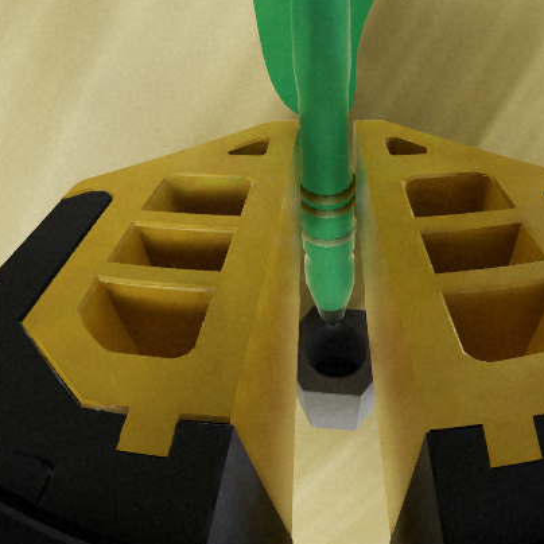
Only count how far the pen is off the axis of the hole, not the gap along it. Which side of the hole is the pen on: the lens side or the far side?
the far side
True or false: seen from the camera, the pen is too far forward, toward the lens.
False
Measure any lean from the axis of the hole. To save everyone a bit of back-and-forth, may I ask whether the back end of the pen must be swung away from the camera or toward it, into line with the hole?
Toward
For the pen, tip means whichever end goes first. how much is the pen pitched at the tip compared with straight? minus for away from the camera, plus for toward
+16°
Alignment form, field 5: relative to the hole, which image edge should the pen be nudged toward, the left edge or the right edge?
Right edge
